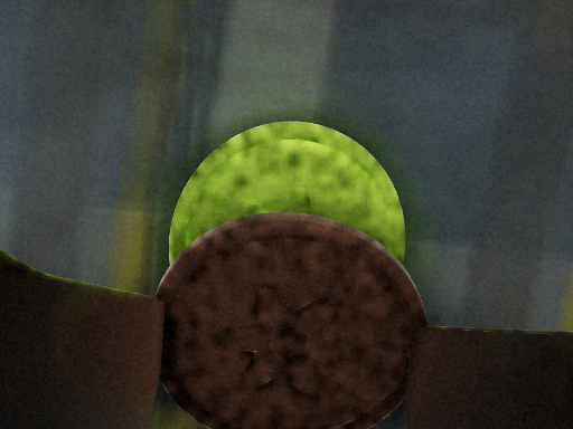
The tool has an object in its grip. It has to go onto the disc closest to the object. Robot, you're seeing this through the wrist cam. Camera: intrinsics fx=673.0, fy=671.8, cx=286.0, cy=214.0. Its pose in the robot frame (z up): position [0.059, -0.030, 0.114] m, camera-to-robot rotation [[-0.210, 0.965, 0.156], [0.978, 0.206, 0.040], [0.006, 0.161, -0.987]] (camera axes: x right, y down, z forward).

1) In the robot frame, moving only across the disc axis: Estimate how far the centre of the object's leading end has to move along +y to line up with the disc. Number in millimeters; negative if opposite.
-3
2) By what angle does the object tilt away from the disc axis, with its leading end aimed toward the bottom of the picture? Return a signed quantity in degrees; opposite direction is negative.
-11
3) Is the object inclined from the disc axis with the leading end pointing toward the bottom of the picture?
no
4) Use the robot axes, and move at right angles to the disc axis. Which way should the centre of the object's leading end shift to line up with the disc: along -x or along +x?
-x
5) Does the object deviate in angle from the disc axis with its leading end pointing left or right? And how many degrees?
1 deg left
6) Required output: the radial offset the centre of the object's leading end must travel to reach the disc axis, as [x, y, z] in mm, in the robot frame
[-12.1, -3.1, 0.0]
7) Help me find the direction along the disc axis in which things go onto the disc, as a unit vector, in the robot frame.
[0.00, 0.00, -1.00]
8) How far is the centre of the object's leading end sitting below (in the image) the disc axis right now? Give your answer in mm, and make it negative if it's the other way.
12
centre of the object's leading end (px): [288, 326]
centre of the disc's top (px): [285, 248]
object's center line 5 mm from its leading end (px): [289, 341]
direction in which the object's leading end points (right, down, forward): [-0.02, -0.34, 0.94]
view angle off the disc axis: 12 deg
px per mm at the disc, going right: 5.4
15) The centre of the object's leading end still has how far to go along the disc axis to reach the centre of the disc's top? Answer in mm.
Hard to tell when looking along the axis: roughly 3 to 17 mm. A side view would settle it.
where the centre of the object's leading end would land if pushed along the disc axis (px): [287, 313]
